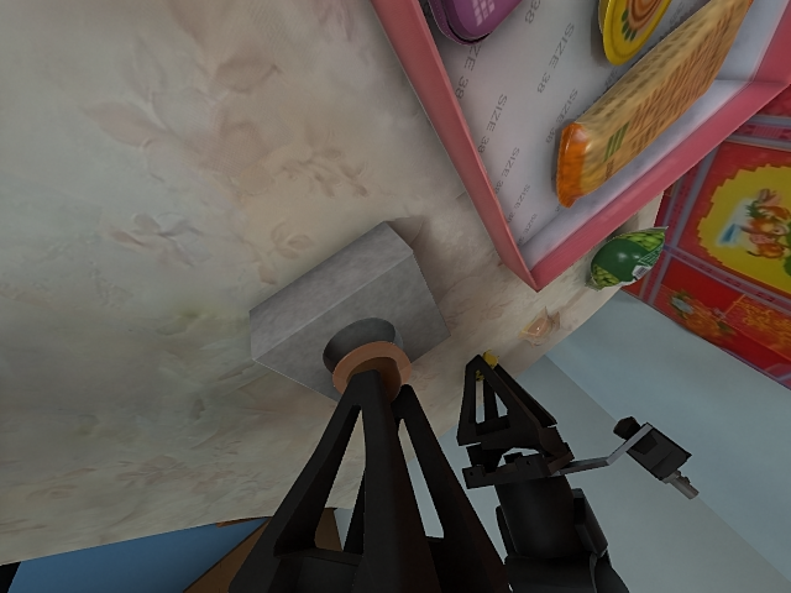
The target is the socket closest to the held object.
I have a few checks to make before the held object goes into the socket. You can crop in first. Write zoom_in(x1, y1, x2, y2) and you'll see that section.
zoom_in(290, 290, 450, 450)
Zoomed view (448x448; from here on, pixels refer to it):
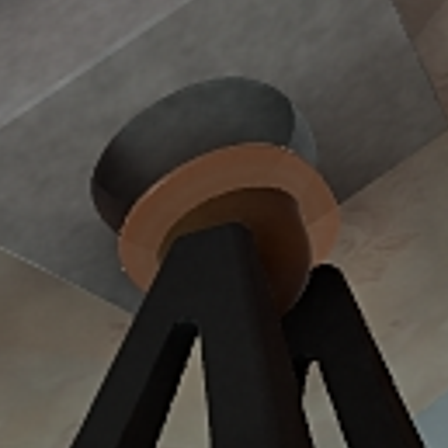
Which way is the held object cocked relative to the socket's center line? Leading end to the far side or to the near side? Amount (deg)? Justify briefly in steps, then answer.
If it were straight, the held object would be seen about 60° from end-on
It's seen about 56° from end-on
Its back end leans 60 - 56 = 4° to the near side, so its leading end points to the far side
Final answer: 4 deg to the far side
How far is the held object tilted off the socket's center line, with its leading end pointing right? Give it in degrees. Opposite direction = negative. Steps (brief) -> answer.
Leading end at (240,232)
10 mm back along its center line: (258,277)
If it were straight, that would be at (262,278)
The difference has a component of 3.0 px left
At about 5.8 px/mm, that's 3.0 / 5.8 = 0.5 mm
Its back end leans asin(0.5 / 10) = 3° that way, so its leading end points right
Final answer: 3
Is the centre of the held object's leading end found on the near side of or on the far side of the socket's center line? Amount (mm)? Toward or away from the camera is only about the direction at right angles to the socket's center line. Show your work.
Leading end at (240,232), socket at (218,174)
Gap along the axis ≈ 7.6 mm
Pushed straight in, it lands at (226,201)
Its miss has a component of 27.7 px to the far side
Scale that way ≈ 3.02 px/mm
Offset = 27.7 / 3.02 = 9.2 mm
Final answer: 9.2 mm to the far side
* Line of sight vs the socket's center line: 55 deg
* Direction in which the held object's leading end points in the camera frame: [-0.37, -0.57, 0.73]
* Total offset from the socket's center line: 9.2 mm
